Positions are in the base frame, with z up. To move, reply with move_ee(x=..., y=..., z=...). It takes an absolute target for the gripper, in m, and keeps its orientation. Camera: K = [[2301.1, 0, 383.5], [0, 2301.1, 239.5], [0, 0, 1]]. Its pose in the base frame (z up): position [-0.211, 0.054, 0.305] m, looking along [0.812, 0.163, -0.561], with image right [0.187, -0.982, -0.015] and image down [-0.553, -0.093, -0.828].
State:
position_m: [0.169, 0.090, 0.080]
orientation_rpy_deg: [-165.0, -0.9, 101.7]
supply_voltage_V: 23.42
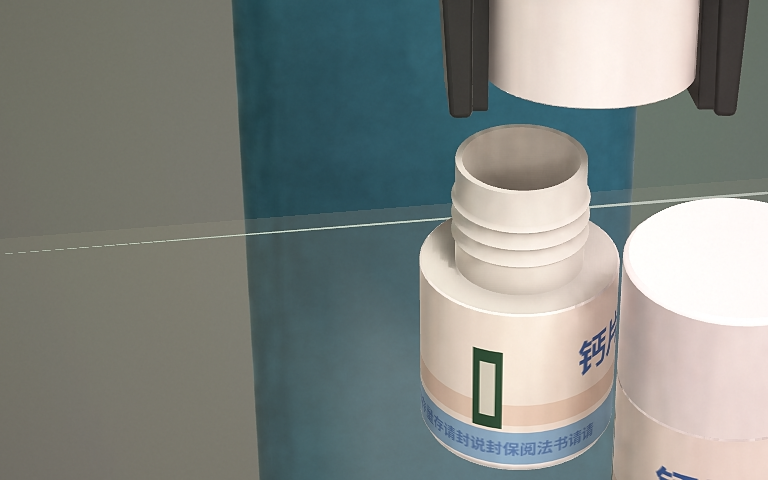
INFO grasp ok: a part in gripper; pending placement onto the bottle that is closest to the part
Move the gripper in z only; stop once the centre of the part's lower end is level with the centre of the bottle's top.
move_ee(x=0.169, y=0.090, z=0.059)
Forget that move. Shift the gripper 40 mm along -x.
move_ee(x=0.129, y=0.090, z=0.080)
